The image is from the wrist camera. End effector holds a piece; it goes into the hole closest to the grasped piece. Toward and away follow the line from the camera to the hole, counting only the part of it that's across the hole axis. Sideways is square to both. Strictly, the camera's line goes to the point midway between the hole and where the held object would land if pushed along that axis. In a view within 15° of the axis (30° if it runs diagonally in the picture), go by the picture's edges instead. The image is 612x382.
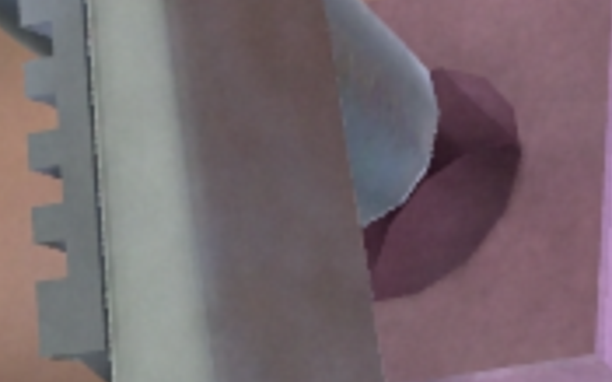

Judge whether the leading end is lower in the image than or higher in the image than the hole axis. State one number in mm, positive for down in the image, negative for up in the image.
0.4
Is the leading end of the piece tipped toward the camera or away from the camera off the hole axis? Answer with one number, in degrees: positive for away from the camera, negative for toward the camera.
15
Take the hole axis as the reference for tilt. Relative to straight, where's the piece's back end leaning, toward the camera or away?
It's leaning toward the camera.
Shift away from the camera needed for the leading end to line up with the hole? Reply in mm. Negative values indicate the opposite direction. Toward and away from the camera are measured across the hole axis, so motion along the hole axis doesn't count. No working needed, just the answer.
0.5
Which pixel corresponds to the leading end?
(352, 142)
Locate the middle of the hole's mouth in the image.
(403, 182)
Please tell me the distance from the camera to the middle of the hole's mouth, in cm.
18.7 cm
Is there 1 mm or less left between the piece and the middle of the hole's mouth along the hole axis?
no
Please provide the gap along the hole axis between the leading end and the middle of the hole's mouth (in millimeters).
7.9 mm
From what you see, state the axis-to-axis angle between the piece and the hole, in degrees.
15°
